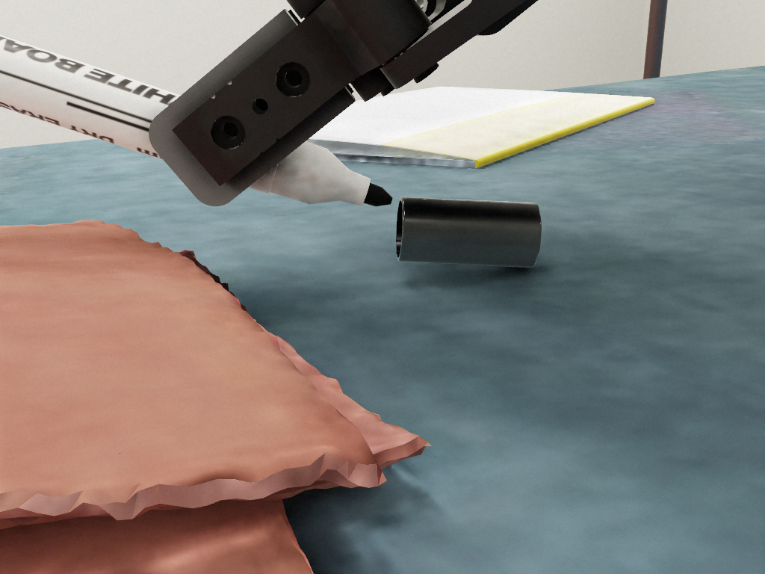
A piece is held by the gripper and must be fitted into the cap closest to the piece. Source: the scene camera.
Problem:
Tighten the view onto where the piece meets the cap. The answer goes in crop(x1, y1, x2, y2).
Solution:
crop(250, 70, 470, 290)
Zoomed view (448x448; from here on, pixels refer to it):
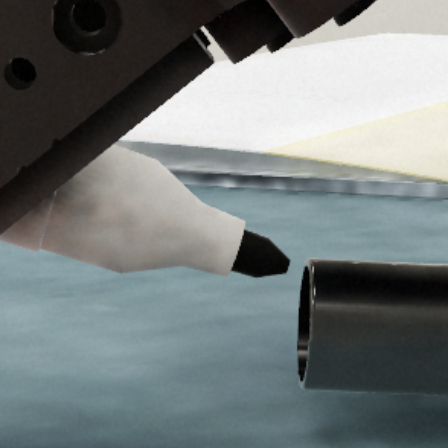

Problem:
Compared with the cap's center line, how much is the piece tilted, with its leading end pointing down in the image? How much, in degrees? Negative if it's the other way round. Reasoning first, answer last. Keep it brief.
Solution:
Leading end at (287, 266)
20 mm back along its center line: (112, 208)
If it were straight, that would be at (103, 257)
The difference has a component of 50.0 px up in the image
At about 9.35 px/mm, that's 50.0 / 9.35 = 5.3 mm
Its tail end leans asin(5.3 / 20) = 15° that way, so its leading end points down in the image
Final answer: 15

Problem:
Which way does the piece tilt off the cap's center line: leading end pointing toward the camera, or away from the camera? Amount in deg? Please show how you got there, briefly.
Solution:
If it were straight, the piece would be seen about 85° from end-on
It's seen about 83° from end-on
Its tail end leans 85 - 83 = 2° toward the camera, so its leading end points away from the camera
Final answer: Away, 2°

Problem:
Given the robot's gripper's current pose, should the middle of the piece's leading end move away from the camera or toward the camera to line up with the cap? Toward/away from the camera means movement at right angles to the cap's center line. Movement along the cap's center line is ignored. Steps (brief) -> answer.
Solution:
Leading end at (287, 266), cap at (304, 323)
Gap along the axis ≈ 2.5 mm
Pushed straight in, it lands at (310, 267)
Its miss has a component of 4.1 px toward the camera
Scale that way ≈ 0.92 px/mm
Offset = 4.1 / 0.92 = 4.5 mm
Final answer: Away
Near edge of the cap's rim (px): (310, 325)
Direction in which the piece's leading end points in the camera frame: [0.94, 0.30, 0.14]
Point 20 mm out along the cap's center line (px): (124, 315)
